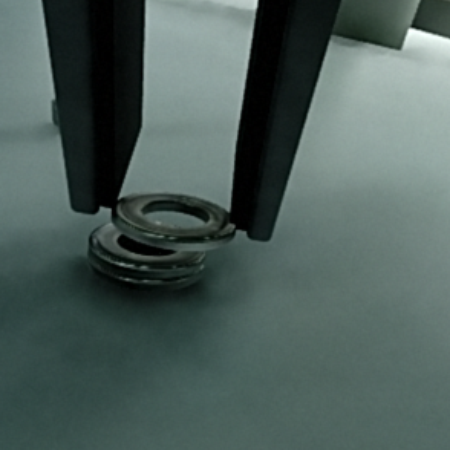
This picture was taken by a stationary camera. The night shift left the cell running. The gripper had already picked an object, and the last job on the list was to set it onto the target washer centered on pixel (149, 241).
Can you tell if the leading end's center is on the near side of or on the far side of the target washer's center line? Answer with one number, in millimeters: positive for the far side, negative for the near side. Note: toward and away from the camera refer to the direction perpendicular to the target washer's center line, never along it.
-5.0

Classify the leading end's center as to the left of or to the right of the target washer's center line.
right

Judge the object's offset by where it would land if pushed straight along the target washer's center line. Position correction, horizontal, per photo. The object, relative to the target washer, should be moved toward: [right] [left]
Left
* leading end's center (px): (175, 224)
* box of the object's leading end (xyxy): [110, 201, 235, 251]
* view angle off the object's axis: 67°
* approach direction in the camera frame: [-0.22, 0.85, 0.48]
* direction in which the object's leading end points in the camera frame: [-0.22, 0.84, 0.49]

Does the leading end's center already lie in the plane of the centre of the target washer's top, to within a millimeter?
no
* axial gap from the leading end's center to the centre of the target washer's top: 5.8 mm
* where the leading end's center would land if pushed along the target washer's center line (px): (172, 256)
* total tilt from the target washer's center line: 0°
